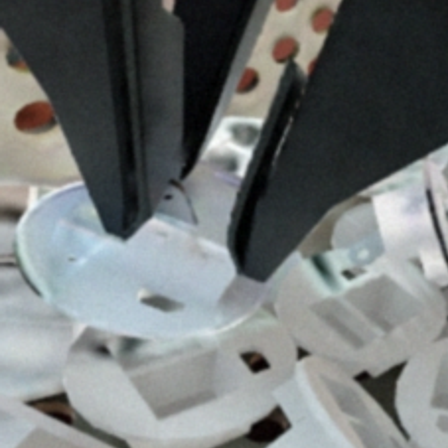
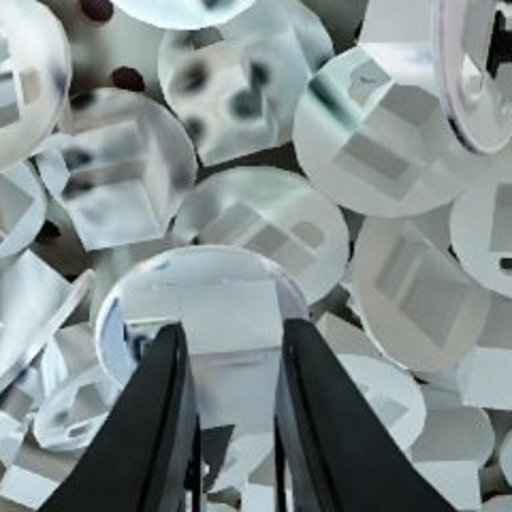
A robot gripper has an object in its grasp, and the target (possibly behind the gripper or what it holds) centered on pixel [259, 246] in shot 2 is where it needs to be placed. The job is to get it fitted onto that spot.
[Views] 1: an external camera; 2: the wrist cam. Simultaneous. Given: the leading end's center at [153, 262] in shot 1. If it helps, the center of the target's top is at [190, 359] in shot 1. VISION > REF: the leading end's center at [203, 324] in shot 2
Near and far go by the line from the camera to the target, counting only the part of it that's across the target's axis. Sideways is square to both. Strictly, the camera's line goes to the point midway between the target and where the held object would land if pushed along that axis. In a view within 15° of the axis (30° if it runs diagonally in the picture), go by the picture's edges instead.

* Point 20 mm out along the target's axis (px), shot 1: [201, 283]
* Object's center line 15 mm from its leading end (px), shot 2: [209, 403]
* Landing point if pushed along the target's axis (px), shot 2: [220, 240]
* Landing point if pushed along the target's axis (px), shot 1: [145, 345]
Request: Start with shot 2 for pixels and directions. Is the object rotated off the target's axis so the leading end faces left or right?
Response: Left
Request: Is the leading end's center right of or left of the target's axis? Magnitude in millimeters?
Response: 7 mm left
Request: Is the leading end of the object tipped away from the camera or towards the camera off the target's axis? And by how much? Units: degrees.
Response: 3° away
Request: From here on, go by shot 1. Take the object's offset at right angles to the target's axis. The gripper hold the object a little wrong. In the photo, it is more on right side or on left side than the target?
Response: Left side
